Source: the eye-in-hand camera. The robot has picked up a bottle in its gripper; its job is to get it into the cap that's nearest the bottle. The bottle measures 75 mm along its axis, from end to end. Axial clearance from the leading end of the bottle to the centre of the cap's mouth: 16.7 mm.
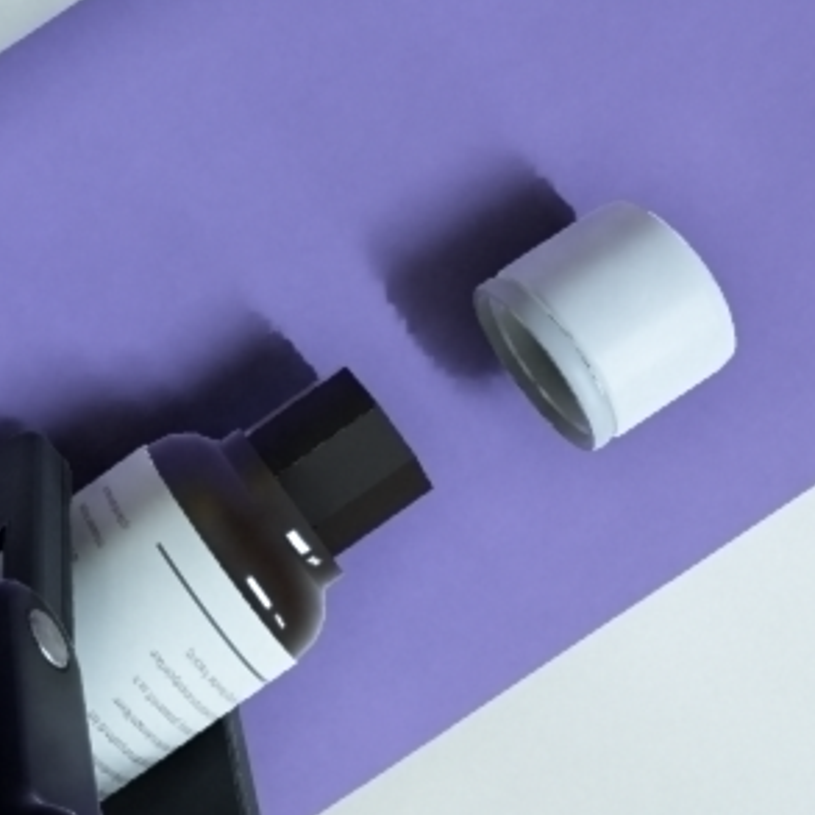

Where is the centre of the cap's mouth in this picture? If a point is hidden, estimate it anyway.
[531, 369]
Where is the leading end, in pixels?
[385, 424]
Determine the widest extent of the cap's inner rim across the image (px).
180 px
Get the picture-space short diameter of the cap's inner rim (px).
41 px
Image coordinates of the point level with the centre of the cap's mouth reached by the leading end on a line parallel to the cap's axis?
[516, 338]
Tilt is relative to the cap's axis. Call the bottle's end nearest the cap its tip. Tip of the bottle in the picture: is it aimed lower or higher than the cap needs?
higher
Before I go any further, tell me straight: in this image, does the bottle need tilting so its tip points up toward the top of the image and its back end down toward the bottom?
No
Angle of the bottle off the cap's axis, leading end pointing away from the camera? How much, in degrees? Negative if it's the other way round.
-1
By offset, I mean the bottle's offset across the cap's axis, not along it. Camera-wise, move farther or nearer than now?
Farther
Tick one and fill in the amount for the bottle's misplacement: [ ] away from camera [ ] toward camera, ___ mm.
Toward camera, 2.9 mm
